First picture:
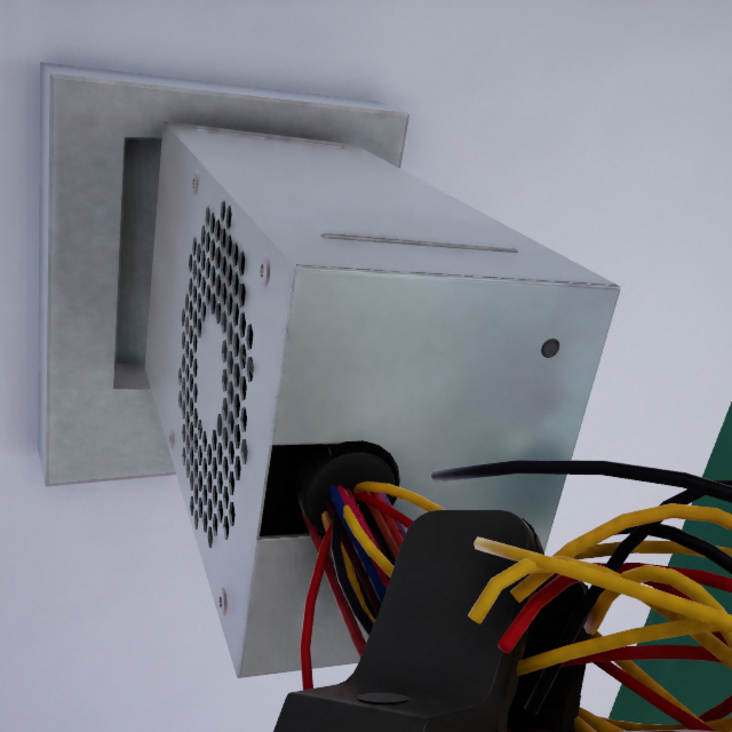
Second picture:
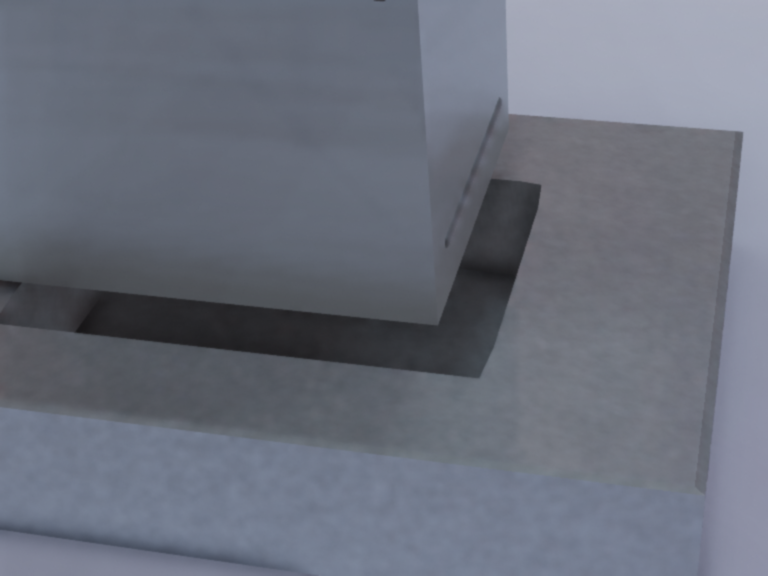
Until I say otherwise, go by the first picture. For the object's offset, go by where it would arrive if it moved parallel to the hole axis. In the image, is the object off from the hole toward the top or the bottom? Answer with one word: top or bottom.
top
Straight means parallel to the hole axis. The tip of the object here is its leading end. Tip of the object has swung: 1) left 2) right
2
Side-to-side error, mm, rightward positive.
9.7 mm
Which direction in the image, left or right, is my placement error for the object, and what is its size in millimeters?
Right, 9.7 mm
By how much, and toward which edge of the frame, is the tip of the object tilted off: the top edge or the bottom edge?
2° toward the bottom edge
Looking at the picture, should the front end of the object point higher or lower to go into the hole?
higher
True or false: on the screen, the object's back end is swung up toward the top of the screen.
True
